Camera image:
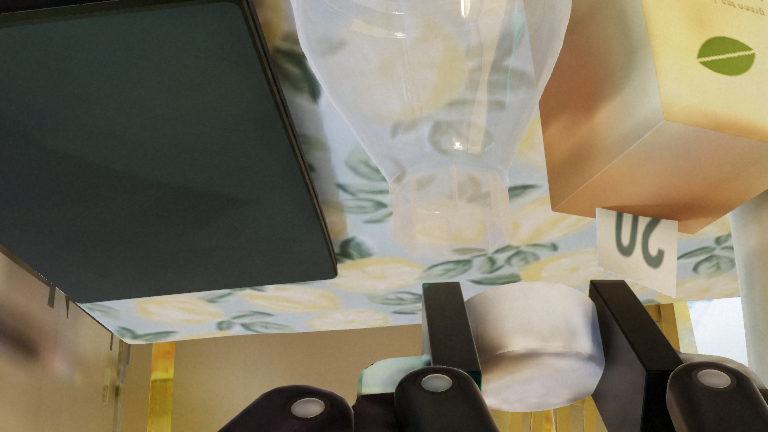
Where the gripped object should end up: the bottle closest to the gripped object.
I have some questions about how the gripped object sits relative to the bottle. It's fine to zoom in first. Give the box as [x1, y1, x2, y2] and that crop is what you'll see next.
[290, 22, 700, 432]
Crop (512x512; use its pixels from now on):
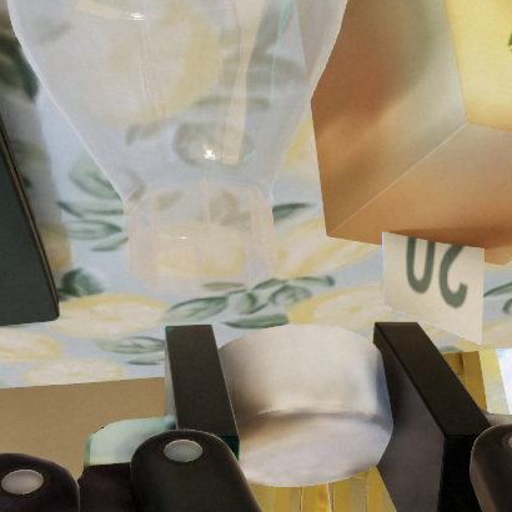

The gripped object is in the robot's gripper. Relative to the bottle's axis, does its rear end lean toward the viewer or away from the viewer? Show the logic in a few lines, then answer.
If it were straight, the gripped object would be seen about 72° from end-on
It's seen about 61° from end-on
Its rear end leans 72 - 61 = 11° toward the viewer, so its leading end points away from the viewer
So: toward

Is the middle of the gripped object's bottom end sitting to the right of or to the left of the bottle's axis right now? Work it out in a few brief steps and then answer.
Leading end at [291, 367], bottle at [204, 269]
Gap along the axis ≈ 15.1 mm
Pushed straight on, it lands at [280, 278]
Its miss has a component of 74.9 px to the right
Scale that way ≈ 6.35 px/mm
Offset = 74.9 / 6.35 = 11.8 mm
So: right

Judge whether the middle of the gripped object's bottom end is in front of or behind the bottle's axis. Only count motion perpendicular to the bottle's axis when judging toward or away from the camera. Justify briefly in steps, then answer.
Leading end at [291, 367], bottle at [204, 269]
Gap along the axis ≈ 15.1 mm
Pushed straight on, it lands at [280, 278]
Its miss has a component of 16.9 px away from the viewer
Scale that way ≈ 2.49 px/mm
Offset = 16.9 / 2.49 = 6.8 mm
So: behind
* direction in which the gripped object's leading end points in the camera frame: [-0.01, -0.81, 0.58]
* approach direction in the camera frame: [-0.05, -0.90, 0.43]
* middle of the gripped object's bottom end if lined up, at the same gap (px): [212, 360]
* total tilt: 10°
